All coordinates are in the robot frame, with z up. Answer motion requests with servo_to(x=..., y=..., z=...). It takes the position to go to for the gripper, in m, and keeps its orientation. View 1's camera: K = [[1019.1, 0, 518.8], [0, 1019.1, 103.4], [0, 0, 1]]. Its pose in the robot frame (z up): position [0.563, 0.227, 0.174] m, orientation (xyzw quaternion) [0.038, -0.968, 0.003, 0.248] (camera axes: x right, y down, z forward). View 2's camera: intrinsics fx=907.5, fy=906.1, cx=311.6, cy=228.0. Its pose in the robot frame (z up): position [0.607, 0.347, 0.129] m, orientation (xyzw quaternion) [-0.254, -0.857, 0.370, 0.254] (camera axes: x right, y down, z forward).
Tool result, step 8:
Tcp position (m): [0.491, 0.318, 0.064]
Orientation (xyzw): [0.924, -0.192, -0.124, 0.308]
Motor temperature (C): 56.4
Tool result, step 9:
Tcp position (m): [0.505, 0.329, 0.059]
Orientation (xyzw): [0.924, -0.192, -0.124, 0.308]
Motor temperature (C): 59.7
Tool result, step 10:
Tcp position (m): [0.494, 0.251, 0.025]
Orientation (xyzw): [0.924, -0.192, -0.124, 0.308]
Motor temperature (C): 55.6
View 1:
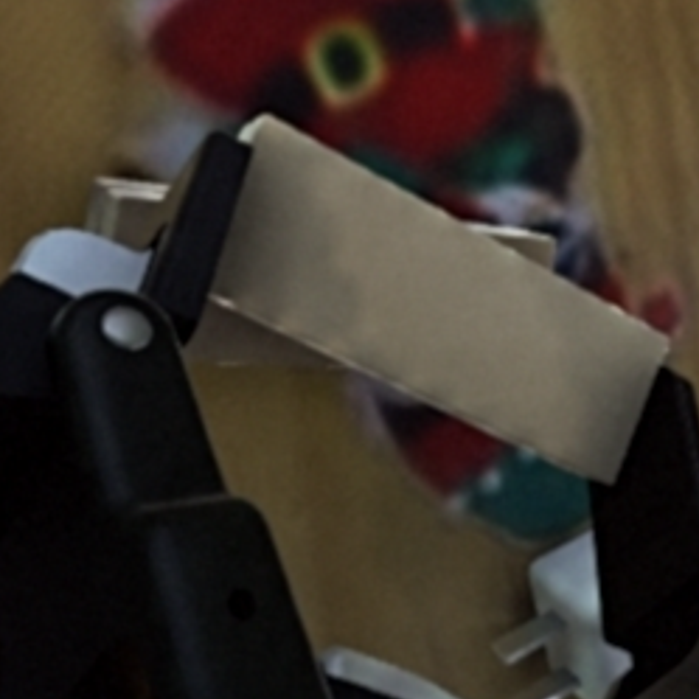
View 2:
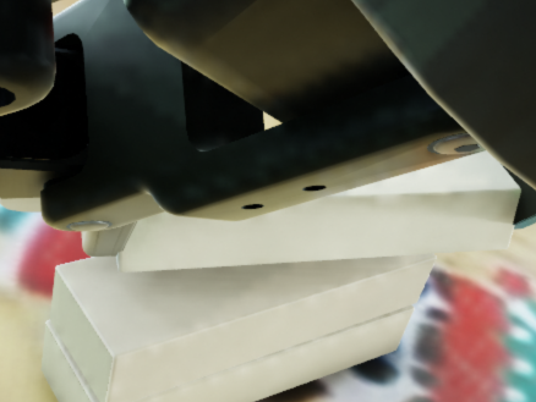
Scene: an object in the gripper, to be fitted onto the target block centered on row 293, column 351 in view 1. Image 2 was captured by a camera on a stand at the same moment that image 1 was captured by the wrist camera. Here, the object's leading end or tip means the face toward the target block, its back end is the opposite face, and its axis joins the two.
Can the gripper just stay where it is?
servo_to(x=0.494, y=0.251, z=0.025)
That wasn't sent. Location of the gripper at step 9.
[0.505, 0.329, 0.059]
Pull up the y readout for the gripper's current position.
0.251
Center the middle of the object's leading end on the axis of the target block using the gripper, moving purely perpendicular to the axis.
servo_to(x=0.502, y=0.250, z=0.025)
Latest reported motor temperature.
55.6 C
